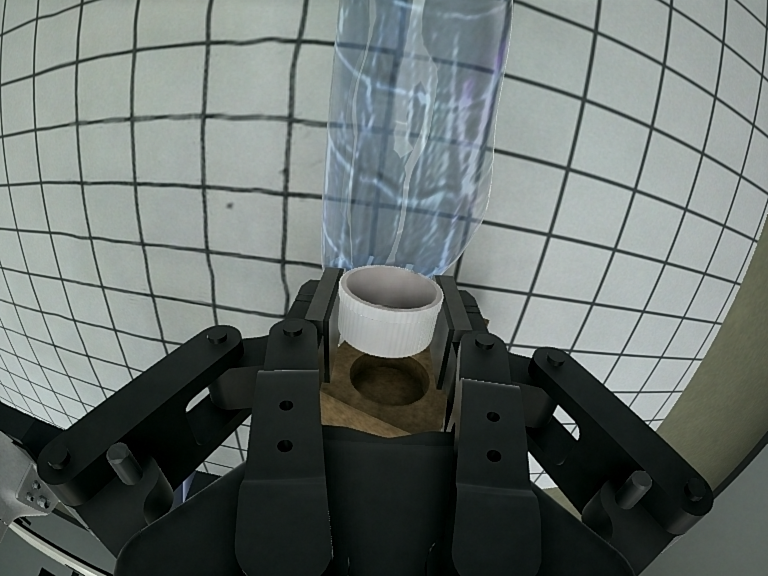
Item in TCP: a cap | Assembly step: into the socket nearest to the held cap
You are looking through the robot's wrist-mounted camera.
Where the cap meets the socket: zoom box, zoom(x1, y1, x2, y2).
zoom(250, 300, 480, 530)
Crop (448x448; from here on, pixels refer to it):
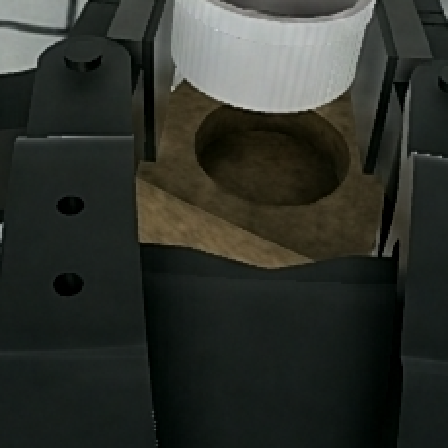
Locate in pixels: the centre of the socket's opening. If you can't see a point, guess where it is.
(272, 148)
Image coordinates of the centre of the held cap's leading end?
(262, 60)
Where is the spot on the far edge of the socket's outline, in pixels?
(280, 99)
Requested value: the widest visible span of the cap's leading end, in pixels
184
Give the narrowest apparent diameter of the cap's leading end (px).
99
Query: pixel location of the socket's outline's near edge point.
(263, 205)
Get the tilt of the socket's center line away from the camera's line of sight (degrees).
47
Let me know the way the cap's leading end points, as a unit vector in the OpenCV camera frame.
[-0.13, 0.89, 0.43]
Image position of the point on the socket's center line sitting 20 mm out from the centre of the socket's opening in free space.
(288, 70)
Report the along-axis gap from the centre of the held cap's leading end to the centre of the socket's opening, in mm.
28
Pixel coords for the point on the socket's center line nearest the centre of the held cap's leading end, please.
(295, 33)
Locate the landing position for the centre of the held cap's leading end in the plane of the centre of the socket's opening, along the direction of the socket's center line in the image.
(242, 177)
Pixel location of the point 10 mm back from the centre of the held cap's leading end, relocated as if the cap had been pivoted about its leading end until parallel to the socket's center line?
(271, 10)
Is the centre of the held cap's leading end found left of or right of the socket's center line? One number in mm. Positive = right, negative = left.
-5
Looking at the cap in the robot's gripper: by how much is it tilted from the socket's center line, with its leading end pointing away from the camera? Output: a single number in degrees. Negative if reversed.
-4
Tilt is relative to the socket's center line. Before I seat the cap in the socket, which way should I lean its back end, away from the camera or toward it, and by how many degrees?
Toward the camera, by 4 degrees.
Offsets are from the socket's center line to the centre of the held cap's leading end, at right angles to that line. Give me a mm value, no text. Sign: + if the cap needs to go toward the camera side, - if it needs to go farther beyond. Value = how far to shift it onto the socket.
-10
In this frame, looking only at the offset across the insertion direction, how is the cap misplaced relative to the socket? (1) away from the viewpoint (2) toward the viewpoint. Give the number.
2
